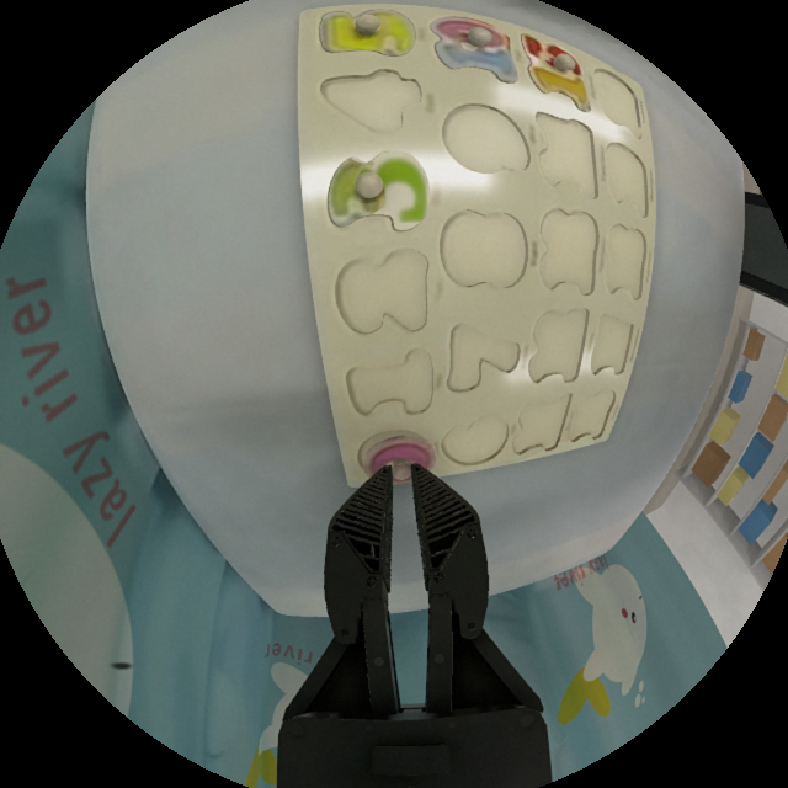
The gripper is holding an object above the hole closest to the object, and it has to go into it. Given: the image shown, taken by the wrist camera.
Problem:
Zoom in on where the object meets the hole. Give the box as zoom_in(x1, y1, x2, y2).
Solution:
zoom_in(320, 380, 470, 530)
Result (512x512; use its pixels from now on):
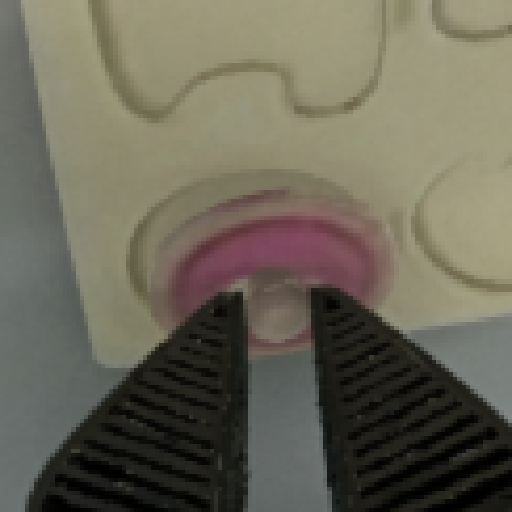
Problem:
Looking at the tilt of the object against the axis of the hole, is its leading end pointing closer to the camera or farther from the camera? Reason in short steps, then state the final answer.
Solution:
Leading end at (273, 275)
10 mm back along its center line: (282, 316)
If it were straight, that would be at (281, 314)
The difference has a component of 2.4 px farther from the camera
At about 4.07 px/mm, that's 2.4 / 4.07 = 0.6 mm
Its tail end leans asin(0.6 / 10) = 3° that way, so its leading end points closer to the camera
=> Closer
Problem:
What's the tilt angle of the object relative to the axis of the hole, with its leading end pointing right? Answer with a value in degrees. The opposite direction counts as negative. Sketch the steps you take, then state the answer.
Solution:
Leading end at (273, 275)
10 mm back along its center line: (282, 316)
If it were straight, that would be at (281, 314)
The difference has a component of 1.3 px right
At about 5.87 px/mm, that's 1.3 / 5.87 = 0.2 mm
Its tail end leans asin(0.2 / 10) = 1° that way, so its leading end points left
=> -1
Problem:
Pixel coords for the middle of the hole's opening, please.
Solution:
(251, 258)
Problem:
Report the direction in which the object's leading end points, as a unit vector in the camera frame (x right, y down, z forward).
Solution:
[-0.15, -0.54, 0.83]
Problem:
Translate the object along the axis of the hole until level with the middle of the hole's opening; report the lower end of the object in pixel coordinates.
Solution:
(269, 255)
